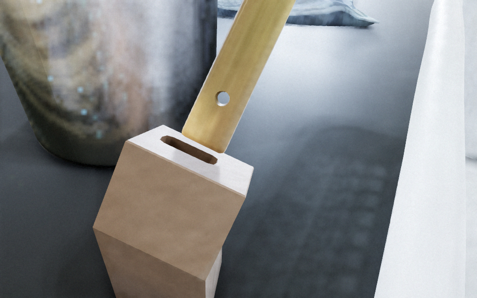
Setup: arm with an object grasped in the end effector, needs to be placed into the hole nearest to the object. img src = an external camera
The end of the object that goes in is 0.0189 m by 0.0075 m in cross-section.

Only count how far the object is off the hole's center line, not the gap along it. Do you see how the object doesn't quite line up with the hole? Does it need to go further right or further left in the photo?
It needs to go further left.

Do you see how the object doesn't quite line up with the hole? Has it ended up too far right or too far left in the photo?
It's ended up too far right.

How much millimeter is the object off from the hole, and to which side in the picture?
3.6 mm to the right
